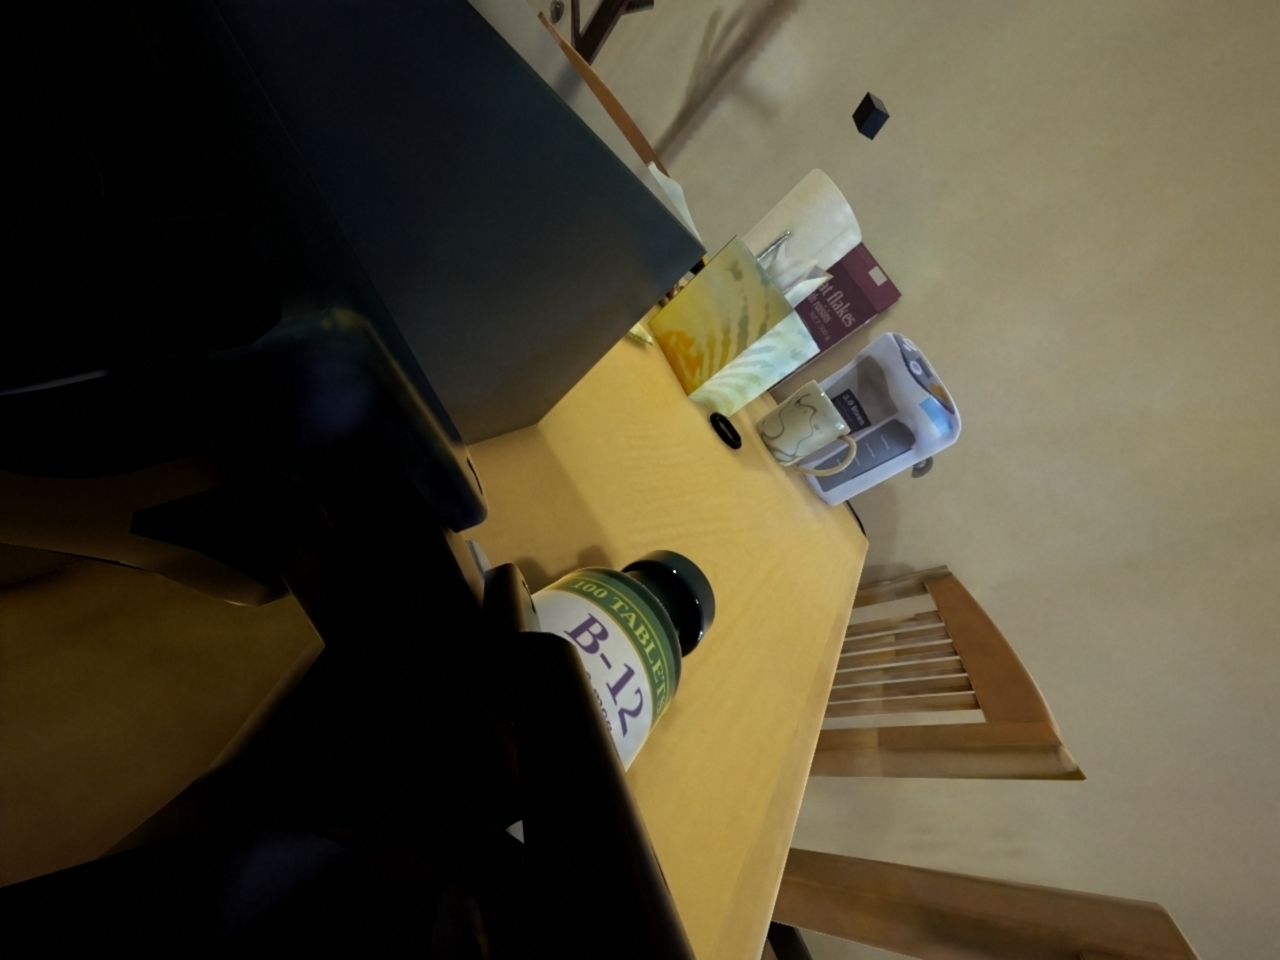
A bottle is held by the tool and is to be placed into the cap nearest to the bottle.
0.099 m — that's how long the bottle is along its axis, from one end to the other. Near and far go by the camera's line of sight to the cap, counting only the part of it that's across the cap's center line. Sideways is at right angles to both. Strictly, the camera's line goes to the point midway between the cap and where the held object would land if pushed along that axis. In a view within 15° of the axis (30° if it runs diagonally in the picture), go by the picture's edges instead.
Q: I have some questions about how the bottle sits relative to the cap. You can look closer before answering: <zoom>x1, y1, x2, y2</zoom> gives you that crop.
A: <zoom>560, 550, 730, 720</zoom>
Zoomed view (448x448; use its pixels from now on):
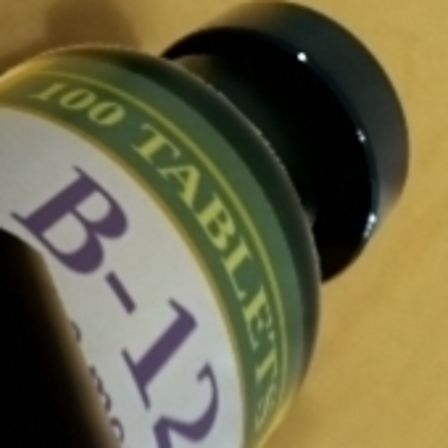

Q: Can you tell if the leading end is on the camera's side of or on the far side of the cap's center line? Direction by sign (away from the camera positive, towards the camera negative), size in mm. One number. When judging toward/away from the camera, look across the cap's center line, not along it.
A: +1.7
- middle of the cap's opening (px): (244, 163)
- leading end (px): (221, 158)
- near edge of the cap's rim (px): (312, 101)
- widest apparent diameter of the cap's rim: 228 px
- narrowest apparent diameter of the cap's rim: 174 px
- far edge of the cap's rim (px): (182, 219)
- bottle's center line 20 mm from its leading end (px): (146, 228)
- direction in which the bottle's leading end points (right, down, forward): [0.48, -0.13, 0.87]
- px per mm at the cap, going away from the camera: 5.6
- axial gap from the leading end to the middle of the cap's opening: 1.1 mm
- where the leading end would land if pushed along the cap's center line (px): (225, 155)
